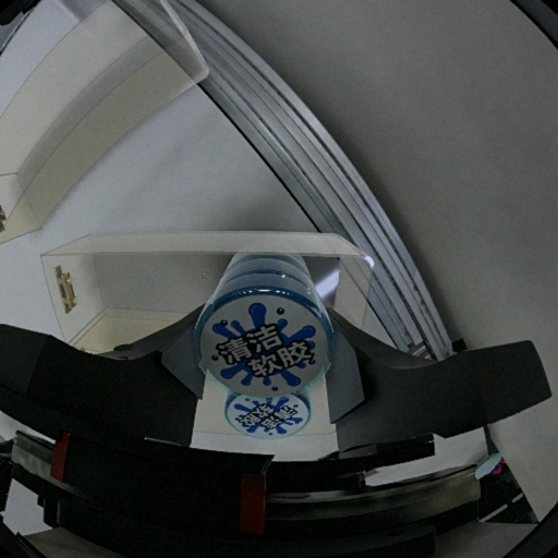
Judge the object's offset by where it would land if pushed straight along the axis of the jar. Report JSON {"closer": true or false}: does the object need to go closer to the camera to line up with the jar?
{"closer": false}
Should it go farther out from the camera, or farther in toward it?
Farther out from the camera, 3.1 mm.
